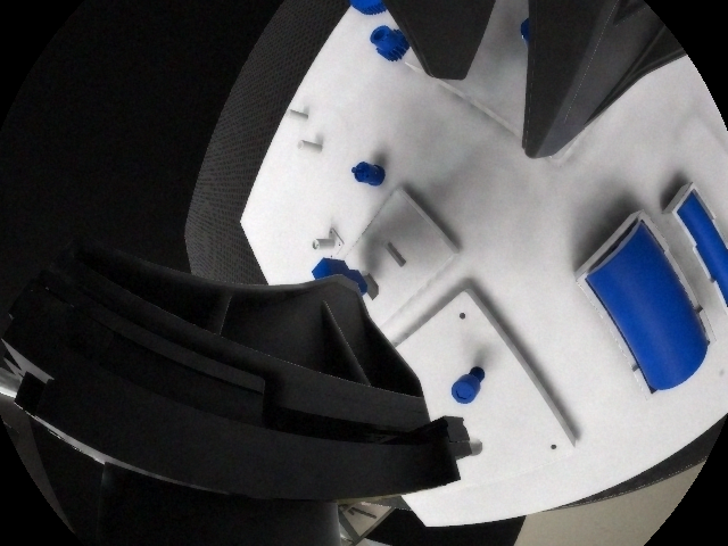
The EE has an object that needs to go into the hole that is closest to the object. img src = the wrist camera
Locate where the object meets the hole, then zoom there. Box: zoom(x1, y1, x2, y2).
zoom(310, 220, 430, 340)
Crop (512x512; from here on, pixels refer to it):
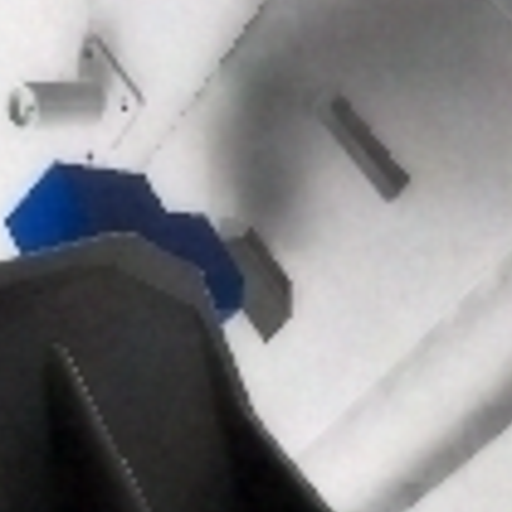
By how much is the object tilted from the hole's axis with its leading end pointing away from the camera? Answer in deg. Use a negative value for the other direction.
4.7
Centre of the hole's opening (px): (248, 271)
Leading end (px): (205, 265)
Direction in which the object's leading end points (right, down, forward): [0.62, 0.06, 0.78]
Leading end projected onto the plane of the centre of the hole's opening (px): (248, 256)
